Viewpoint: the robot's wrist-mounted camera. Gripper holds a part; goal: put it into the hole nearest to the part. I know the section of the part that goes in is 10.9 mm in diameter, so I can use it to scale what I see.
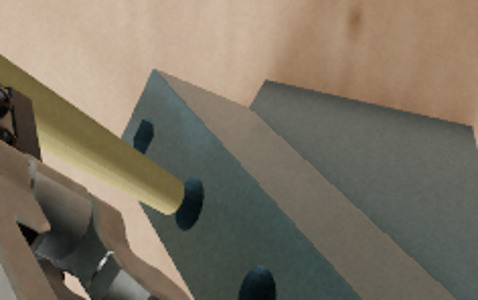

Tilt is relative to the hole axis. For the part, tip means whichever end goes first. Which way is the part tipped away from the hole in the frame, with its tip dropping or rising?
dropping
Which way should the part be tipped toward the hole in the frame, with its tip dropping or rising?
rising
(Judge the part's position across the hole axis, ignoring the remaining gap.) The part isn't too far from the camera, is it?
No, it isn't.
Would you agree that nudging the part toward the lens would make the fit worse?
Yes
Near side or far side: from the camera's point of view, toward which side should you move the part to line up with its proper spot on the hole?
Far side
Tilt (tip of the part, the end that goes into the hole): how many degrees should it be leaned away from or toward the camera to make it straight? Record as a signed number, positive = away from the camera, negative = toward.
-11°
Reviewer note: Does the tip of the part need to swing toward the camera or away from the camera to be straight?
The tip needs to swing 11° toward the camera.
